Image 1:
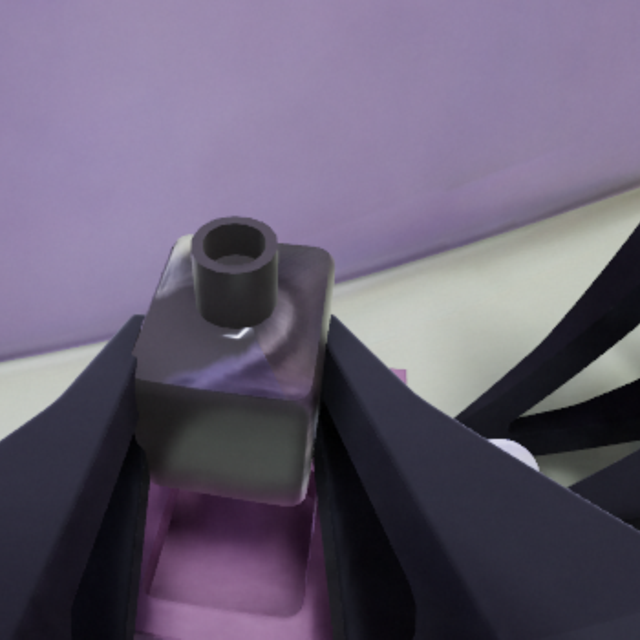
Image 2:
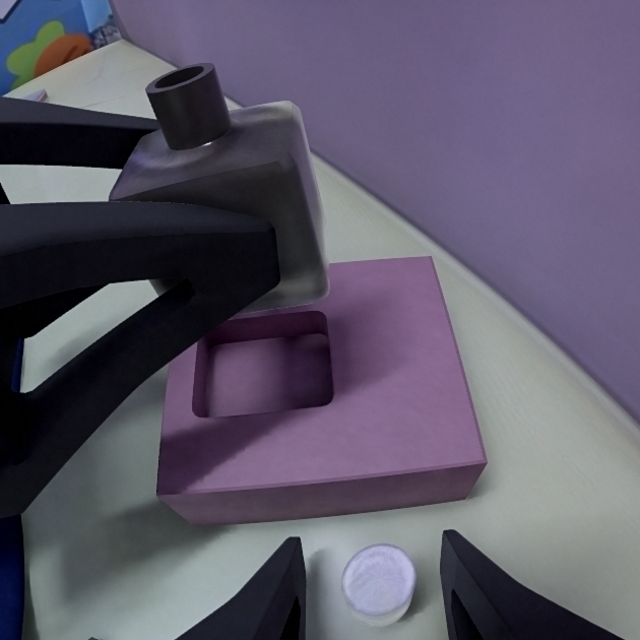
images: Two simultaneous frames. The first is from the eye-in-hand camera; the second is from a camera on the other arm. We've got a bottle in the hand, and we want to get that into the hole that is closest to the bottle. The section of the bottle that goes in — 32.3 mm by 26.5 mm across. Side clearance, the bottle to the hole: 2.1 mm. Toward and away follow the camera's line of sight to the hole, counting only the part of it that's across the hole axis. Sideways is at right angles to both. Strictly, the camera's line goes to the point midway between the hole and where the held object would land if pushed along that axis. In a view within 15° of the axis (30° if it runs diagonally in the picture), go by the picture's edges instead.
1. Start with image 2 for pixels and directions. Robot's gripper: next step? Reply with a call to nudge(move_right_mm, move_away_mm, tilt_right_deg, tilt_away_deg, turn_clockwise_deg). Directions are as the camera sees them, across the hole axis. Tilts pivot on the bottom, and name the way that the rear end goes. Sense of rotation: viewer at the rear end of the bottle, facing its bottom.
nudge(-4.1, 0.4, 4, -1, -1)
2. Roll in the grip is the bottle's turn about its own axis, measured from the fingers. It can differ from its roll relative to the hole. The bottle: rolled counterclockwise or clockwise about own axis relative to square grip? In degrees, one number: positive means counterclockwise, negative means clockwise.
-12
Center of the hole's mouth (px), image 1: (236, 531)
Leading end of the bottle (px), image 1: (240, 422)
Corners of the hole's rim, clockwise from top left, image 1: (181, 451), (320, 470), (301, 620), (138, 594)
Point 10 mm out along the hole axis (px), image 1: (237, 507)
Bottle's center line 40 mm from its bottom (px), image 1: (245, 255)
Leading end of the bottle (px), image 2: (252, 269)
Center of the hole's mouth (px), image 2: (260, 361)
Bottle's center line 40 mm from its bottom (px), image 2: (193, 94)
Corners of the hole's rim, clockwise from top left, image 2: (199, 323), (326, 309), (335, 405), (190, 419)
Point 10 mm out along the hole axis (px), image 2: (253, 337)
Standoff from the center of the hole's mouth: 0.0319 m
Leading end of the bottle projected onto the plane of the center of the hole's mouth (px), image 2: (276, 357)
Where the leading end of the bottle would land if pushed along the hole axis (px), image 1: (236, 514)
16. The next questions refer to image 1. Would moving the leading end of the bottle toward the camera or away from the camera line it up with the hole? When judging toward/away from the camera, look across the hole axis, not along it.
Toward
